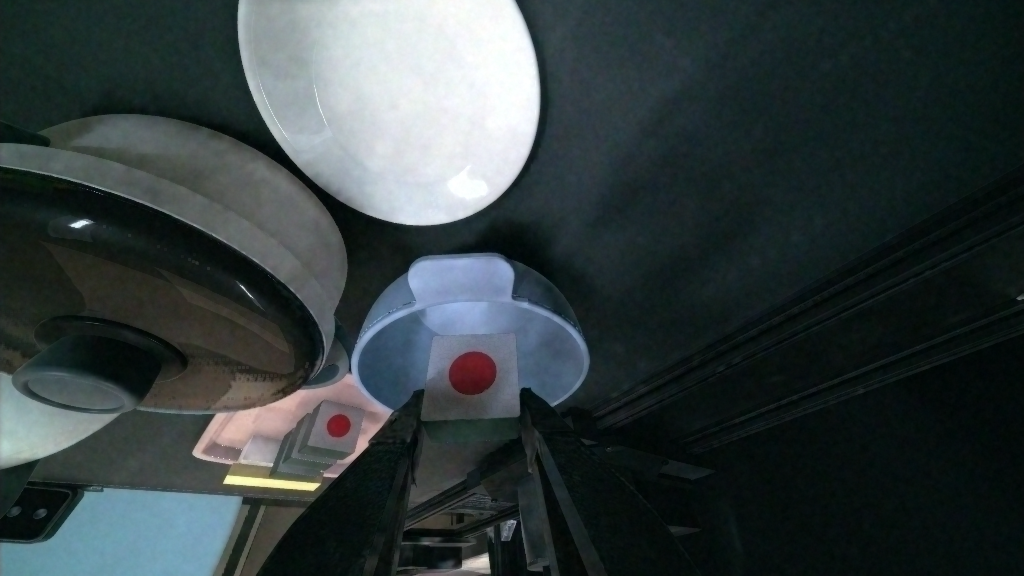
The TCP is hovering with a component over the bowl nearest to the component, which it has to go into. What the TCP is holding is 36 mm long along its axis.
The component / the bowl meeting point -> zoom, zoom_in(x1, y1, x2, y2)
zoom_in(160, 0, 690, 530)
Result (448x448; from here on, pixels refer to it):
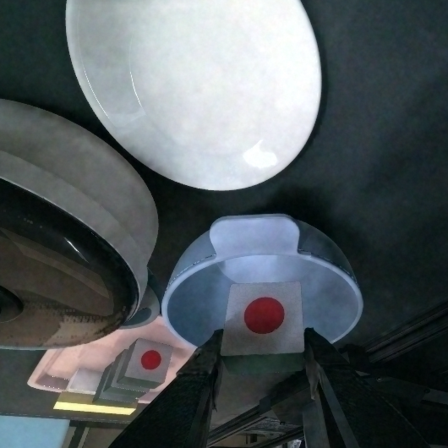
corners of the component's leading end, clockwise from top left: [230, 283], [300, 281], [299, 304], [236, 306]
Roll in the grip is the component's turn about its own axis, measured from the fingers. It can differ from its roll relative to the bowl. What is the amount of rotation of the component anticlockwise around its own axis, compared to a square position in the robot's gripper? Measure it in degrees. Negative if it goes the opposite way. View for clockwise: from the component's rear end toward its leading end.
6
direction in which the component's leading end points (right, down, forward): [-0.06, -0.72, 0.70]
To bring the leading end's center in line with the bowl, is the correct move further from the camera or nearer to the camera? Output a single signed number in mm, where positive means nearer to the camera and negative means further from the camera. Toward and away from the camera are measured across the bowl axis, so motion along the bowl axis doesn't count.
-28.5
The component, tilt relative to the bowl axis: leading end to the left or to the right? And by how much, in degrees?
right, 2 degrees
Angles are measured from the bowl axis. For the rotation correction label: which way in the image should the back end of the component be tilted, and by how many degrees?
Right, 2°
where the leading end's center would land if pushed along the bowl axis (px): [267, 292]
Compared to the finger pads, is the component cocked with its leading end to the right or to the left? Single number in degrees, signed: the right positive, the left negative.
1
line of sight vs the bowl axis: 60 degrees
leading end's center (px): [267, 294]
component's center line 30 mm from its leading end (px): [265, 350]
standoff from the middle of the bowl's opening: 1.5 mm
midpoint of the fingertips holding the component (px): [264, 331]
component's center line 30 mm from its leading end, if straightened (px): [267, 349]
